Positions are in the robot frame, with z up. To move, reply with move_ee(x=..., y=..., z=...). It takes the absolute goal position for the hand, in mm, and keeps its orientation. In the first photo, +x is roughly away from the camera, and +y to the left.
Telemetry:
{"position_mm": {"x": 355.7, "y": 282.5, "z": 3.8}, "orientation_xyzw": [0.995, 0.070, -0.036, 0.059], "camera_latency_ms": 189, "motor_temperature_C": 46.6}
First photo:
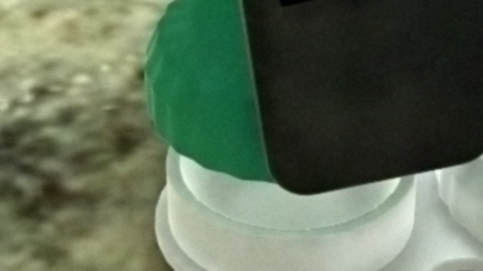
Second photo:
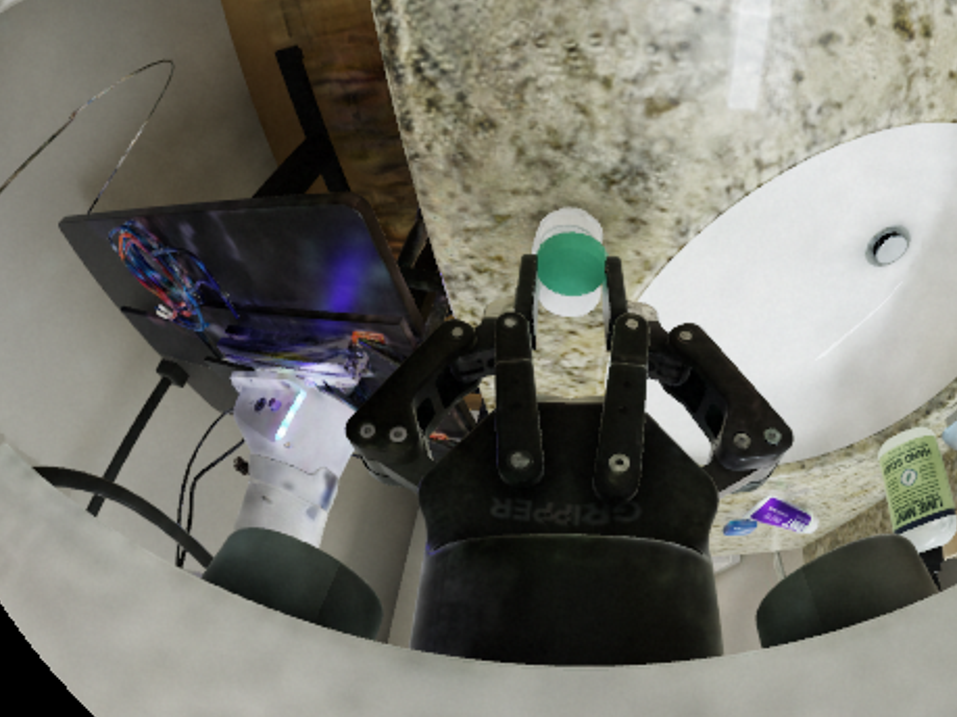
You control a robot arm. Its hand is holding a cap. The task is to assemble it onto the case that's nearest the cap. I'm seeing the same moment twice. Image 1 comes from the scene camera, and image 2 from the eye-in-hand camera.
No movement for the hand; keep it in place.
move_ee(x=355.7, y=282.5, z=3.8)
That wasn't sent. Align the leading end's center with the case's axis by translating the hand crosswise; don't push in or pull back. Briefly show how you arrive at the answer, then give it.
Now at {"x": 355.7, "y": 282.5, "z": 3.8}
Move by {"x": -2.2, "y": 0.6, "z": 0.0}
x: 355.7 - 2.2 = 353.5
y: 282.5 + 0.6 = 283.1
z: 3.8 + 0.0 = 3.8
So: move_ee(x=353.5, y=283.1, z=3.8)
